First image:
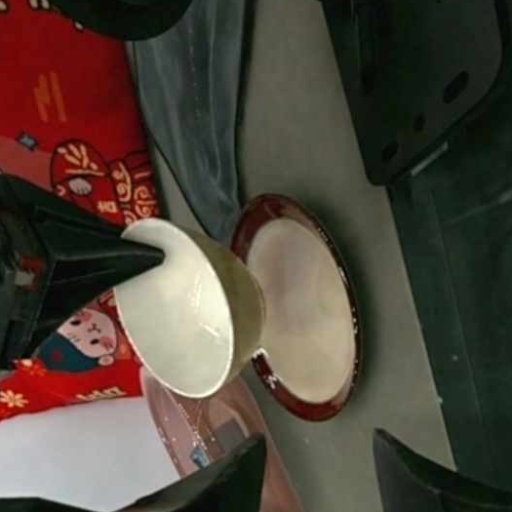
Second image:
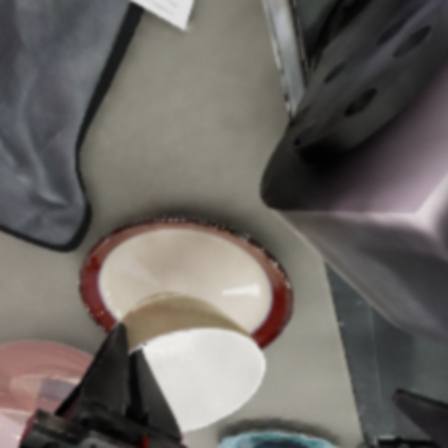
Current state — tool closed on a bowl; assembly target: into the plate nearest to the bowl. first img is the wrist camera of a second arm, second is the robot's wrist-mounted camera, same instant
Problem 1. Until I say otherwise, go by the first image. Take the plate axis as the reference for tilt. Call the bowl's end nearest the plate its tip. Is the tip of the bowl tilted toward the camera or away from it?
away
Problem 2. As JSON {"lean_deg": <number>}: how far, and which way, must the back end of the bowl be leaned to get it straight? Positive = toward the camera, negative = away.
{"lean_deg": -22.3}
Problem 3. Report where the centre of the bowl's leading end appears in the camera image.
[233, 305]
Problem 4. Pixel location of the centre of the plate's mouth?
[280, 324]
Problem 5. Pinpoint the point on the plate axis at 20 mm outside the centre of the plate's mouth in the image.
[261, 329]
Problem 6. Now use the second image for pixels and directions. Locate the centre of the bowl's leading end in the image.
[163, 324]
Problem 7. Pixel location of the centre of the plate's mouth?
[180, 309]
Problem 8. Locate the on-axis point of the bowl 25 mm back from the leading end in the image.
[170, 346]
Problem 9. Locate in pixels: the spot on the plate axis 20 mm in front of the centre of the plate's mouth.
[177, 325]
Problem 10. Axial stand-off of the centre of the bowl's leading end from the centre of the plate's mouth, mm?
38.7 mm
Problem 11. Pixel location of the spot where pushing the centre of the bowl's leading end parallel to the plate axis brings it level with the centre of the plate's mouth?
[170, 291]
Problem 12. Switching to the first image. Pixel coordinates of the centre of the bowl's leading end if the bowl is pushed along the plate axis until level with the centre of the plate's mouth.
[271, 297]
